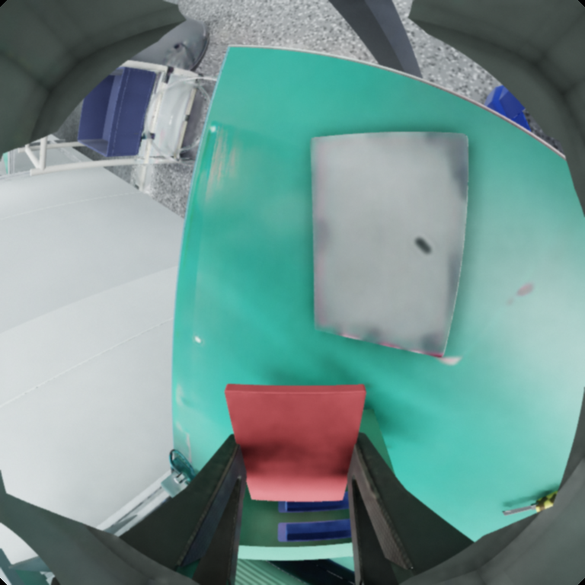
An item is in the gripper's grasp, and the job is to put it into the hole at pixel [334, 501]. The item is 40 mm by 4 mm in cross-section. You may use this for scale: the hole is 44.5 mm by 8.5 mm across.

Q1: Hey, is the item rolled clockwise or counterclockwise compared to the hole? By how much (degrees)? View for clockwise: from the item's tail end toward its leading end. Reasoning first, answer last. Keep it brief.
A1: Across its leading end, its midline runs from [251, 496] to [342, 497]
Matched to the hole, that would run from [251, 498] to [342, 495]
So it's rolled about 3° clockwise
Answer: clockwise, 3 degrees
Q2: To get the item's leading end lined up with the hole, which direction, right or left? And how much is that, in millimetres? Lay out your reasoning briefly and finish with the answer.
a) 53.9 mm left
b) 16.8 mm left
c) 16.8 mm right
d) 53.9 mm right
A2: Leading end at [297, 498], hole at [334, 501]
Gap along the axis ≈ 5.2 mm
Pushed straight in, it lands at [297, 503]
Its miss has a component of 37.2 px left
Scale that way ≈ 2.21 px/mm
Offset = 37.2 / 2.21 = 16.8 mm
Answer: c
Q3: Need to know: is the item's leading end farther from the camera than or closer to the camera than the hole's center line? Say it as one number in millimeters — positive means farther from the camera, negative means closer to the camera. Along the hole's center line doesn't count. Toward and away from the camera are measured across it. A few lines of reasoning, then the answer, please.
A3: Leading end at [297, 498], hole at [334, 501]
Gap along the axis ≈ 5.2 mm
Pushed straight in, it lands at [297, 503]
Its miss has a component of 3.9 px closer to the camera
Scale that way ≈ 1.82 px/mm
Offset = 3.9 / 1.82 = 2.1 mm
Answer: -2.1
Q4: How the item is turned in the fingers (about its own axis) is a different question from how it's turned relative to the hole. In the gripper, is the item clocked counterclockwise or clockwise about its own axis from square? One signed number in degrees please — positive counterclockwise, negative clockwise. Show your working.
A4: Across its leading end, its midline runs from [251, 496] to [342, 497]
Square in the fingers, that would run from [251, 496] to [342, 496]
So it's rolled about 1° clockwise
Answer: -1
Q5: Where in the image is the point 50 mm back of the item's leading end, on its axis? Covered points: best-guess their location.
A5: [295, 430]
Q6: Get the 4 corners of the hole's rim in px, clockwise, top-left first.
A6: [285, 496], [379, 488], [383, 502], [285, 511]
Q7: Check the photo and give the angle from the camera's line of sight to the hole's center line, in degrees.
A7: 26 degrees
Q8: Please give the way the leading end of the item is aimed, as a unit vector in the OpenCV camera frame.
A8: [0.02, 0.93, 0.37]
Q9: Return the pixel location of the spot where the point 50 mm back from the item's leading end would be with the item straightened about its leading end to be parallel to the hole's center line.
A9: [295, 429]
